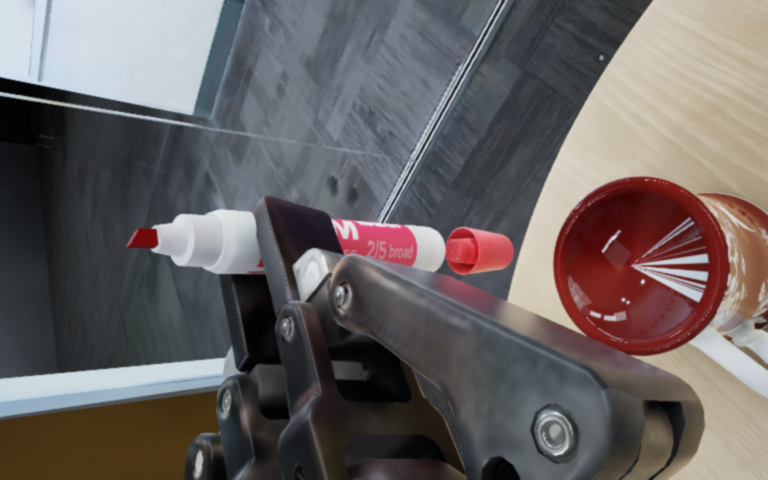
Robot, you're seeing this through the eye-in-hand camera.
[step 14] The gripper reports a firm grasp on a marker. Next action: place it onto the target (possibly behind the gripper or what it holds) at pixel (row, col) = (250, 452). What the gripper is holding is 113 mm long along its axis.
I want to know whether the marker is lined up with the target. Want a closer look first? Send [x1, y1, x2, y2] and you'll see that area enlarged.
[370, 190, 490, 310]
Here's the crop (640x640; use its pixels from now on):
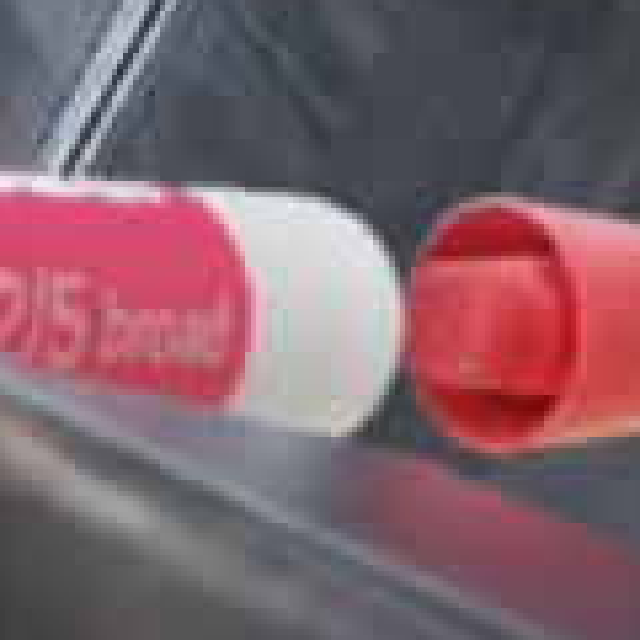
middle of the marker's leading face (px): x=303, y=324
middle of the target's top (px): x=437, y=323
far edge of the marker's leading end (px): x=205, y=320
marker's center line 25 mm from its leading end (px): x=73, y=314
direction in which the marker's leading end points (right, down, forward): [0.66, 0.04, 0.75]
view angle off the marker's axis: 37.0°
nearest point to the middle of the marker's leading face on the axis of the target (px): x=335, y=320
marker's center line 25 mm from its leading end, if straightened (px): x=23, y=314
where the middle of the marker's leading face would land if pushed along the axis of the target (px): x=405, y=327
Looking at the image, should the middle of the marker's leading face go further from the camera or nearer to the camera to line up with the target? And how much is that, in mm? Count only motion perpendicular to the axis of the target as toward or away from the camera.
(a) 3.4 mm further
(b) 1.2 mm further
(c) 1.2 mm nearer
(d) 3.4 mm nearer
d
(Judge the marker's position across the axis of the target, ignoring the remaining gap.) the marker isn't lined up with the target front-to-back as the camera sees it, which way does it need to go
forward, toward the camera
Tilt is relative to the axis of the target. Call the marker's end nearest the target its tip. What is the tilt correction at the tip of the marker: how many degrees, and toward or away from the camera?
11.1° toward the camera
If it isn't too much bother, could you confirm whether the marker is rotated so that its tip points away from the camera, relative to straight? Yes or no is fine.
Yes
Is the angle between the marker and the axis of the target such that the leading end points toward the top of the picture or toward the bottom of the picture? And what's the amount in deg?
down, 0.4°
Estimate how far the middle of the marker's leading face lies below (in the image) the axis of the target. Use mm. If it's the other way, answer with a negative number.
0.4
